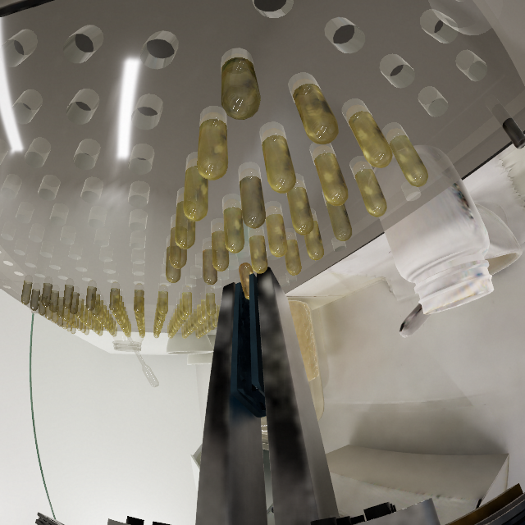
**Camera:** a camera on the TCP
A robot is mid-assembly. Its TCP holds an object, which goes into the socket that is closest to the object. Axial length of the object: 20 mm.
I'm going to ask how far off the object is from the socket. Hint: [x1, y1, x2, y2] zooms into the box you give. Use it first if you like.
[190, 220, 290, 320]
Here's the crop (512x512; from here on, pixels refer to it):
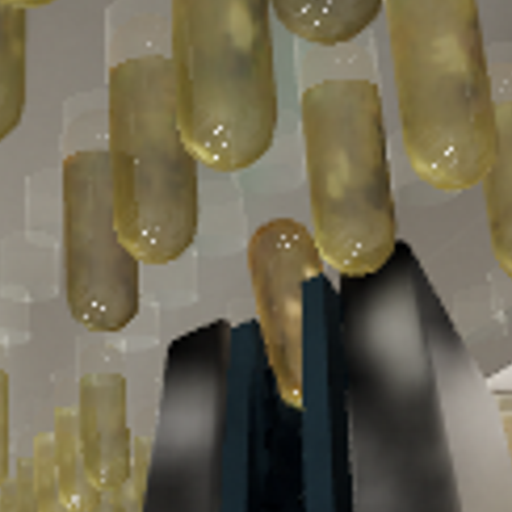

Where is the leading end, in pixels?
(276,228)

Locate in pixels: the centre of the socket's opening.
(270,179)

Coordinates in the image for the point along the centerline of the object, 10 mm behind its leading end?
(296,313)

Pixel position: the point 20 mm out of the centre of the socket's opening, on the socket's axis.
(290,401)

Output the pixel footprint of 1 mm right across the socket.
11.5

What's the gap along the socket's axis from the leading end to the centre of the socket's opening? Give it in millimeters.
3.9 mm

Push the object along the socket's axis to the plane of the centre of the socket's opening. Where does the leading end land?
(272,187)

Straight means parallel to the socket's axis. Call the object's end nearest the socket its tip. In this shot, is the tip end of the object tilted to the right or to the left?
It's tilted to the left.

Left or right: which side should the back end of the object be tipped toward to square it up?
Left

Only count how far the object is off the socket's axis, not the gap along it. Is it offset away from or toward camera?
Away

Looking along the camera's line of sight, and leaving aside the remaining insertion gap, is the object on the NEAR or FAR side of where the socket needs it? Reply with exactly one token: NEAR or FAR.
FAR

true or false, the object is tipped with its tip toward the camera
false

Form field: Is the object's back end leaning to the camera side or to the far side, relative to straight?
The back end leans 23° to the camera side.
